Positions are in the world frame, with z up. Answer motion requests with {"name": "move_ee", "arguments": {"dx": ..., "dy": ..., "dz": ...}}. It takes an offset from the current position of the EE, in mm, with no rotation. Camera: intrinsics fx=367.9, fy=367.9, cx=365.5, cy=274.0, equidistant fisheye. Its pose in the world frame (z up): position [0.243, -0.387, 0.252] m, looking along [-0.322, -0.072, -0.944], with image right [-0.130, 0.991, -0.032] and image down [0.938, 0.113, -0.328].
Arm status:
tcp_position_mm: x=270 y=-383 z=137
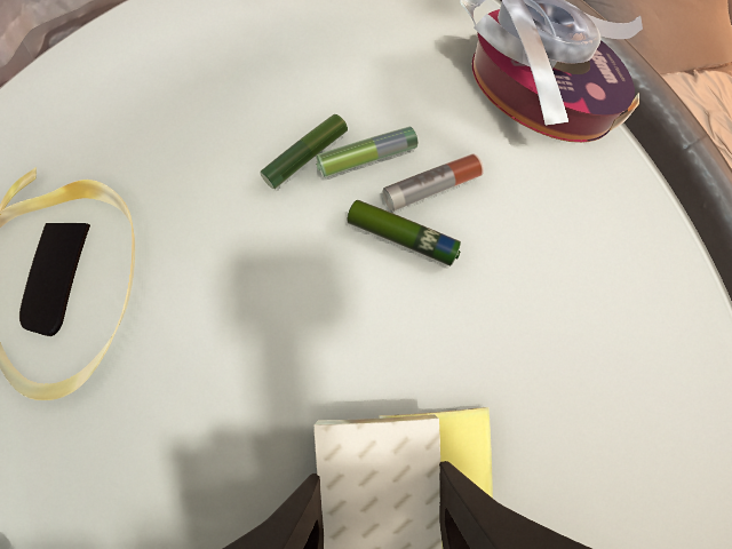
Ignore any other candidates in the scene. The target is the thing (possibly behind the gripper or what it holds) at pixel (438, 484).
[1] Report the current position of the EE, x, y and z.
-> x=270 y=-383 z=137
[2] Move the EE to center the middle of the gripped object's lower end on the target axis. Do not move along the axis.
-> {"name": "move_ee", "arguments": {"dx": -3, "dy": 19, "dz": 0}}
